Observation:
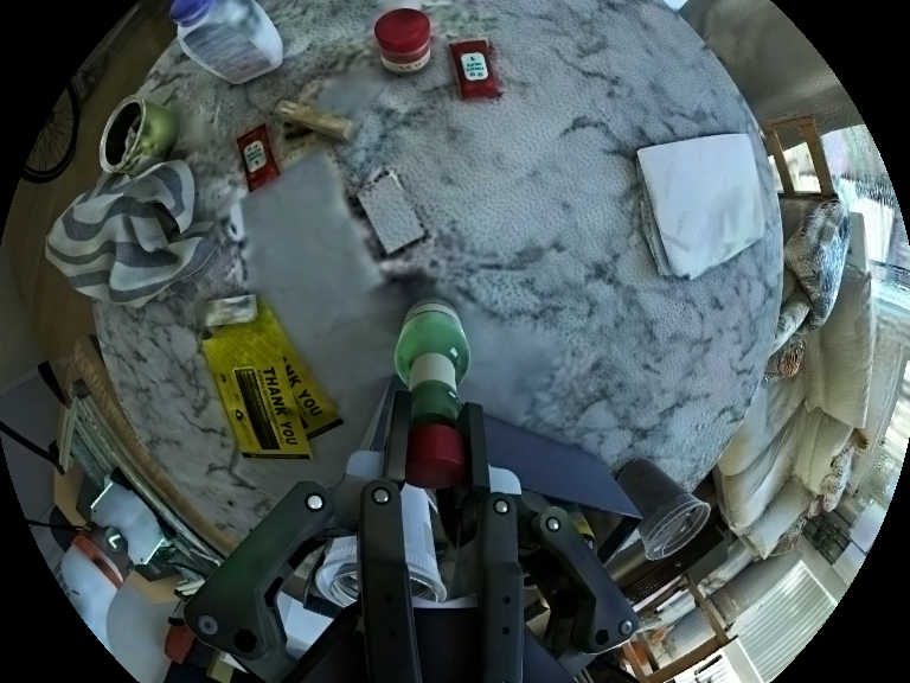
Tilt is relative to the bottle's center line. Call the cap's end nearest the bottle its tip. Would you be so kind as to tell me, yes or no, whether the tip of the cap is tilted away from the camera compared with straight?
No
